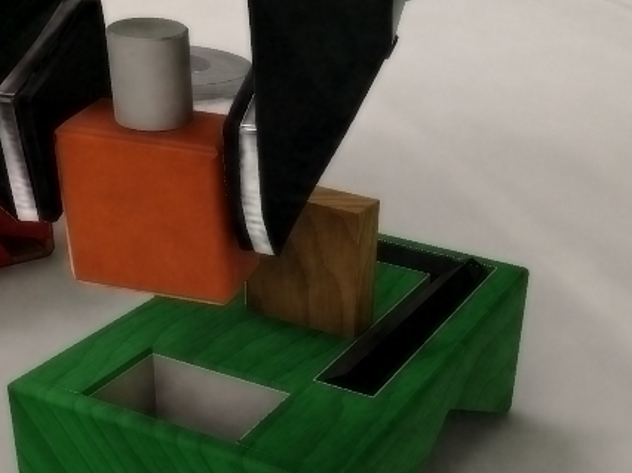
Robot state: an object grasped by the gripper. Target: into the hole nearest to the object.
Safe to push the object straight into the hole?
Not yet. Tilt the object's back end 4.4° away from the camera, pivoting on its leading end. Turn it 12.2° clockwise, as seen from its back end. Shift the object 2 mm right and 1 mm away from the camera. Then slide it straight in.

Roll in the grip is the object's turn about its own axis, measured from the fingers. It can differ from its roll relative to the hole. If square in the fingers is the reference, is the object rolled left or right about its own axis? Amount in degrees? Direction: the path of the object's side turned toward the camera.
left, 1.2°
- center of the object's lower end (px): [168, 277]
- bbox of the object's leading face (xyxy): [71, 246, 260, 312]
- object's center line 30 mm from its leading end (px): [151, 74]
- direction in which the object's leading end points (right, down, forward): [-0.08, 0.85, 0.53]
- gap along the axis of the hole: 20 mm
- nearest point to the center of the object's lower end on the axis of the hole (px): [186, 275]
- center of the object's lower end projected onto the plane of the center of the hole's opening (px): [174, 394]
